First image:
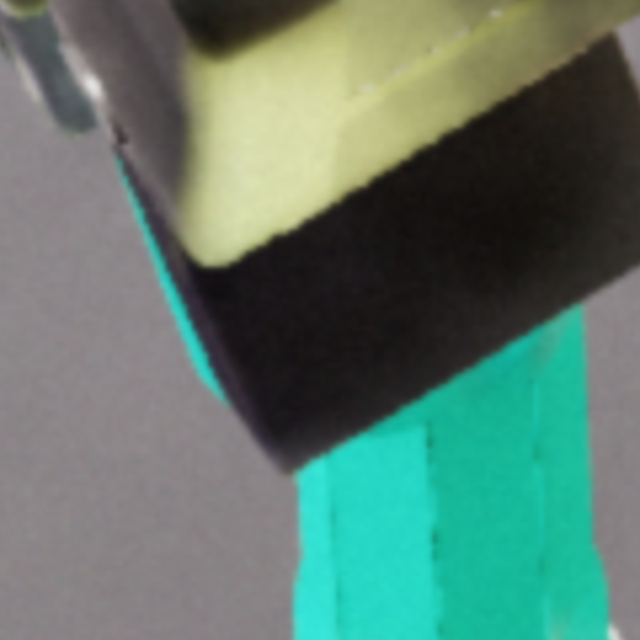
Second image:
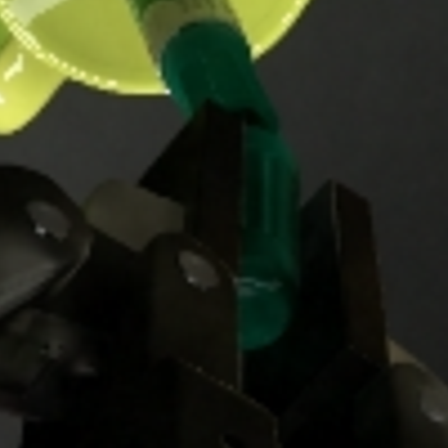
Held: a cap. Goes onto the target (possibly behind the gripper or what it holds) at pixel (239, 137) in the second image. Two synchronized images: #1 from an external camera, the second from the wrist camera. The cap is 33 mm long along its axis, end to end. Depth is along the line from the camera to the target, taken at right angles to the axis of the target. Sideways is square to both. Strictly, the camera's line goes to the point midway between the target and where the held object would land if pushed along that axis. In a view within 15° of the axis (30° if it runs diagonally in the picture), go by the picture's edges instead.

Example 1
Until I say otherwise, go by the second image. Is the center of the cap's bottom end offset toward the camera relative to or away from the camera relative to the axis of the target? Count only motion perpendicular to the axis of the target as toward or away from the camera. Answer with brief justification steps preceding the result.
The second image: leading end at (240, 174), target at (239, 137)
The first image: leading end at (375, 283), target at (433, 296)
Let g be the gap along the axis, d the offset away from the second image's camera, and s the offset to the right in the second image
s ≈ -2.1 mm
In the second image it looks 4.9 mm out along the axis: 0.45 g + 0.89 d + 0.01 s = 4.9
In the first image it looks 0.7 mm out along the axis: 0.59 g - 0.8 d - 0.13 s = 0.7
Solving: g = 4.9 mm, d = 3.1 mm
Answer: away
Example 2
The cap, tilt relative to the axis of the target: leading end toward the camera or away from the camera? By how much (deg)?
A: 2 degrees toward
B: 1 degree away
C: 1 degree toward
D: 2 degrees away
A
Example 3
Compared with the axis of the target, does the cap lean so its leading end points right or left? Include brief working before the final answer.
Leading end at (240, 174)
30 mm back along its center line: (241, 298)
If it were straight, that would be at (284, 277)
The difference has a component of 48.7 px left
At about 7.86 px/mm, that's 48.7 / 7.86 = 6.2 mm
Its tail end leans asin(6.2 / 30) = 12° that way, so its leading end points right
Answer: right
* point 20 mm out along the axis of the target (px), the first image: (418, 23)
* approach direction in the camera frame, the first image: [0.05, 0.63, 0.78]
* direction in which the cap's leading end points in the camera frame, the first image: [0.26, 0.61, 0.75]
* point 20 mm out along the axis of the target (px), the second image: (267, 198)
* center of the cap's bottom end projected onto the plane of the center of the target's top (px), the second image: (234, 160)
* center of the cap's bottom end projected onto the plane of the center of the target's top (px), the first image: (378, 348)
